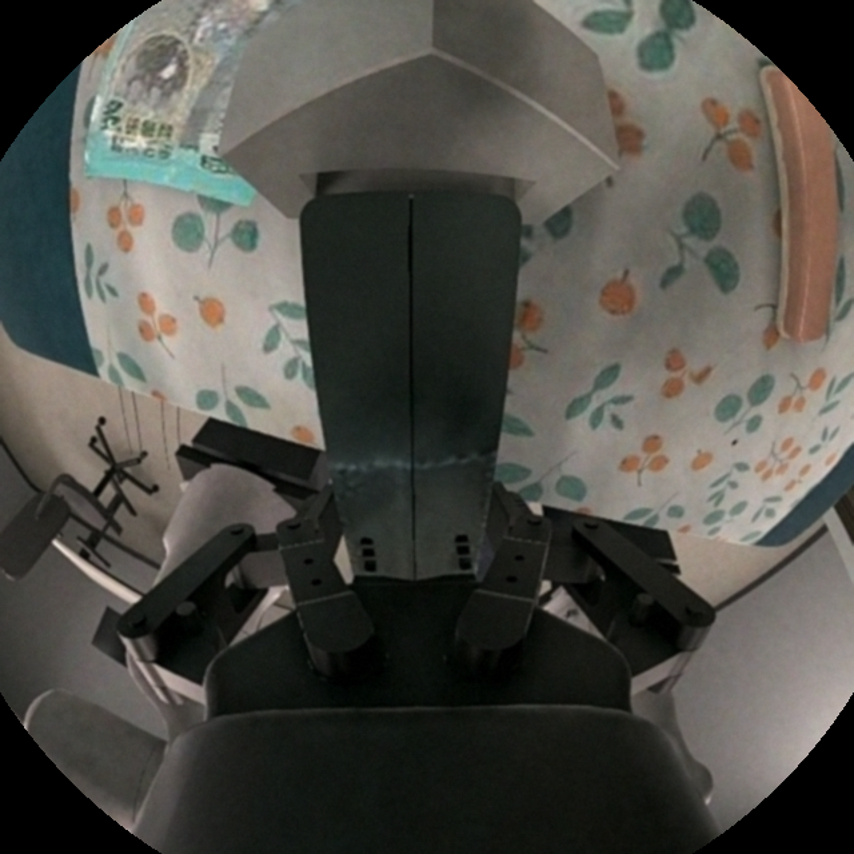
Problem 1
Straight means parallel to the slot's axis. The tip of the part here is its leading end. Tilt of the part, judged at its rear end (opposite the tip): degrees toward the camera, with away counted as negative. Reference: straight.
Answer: -16°
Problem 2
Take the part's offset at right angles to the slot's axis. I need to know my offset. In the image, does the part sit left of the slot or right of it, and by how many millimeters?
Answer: Left of it, 1.9 mm
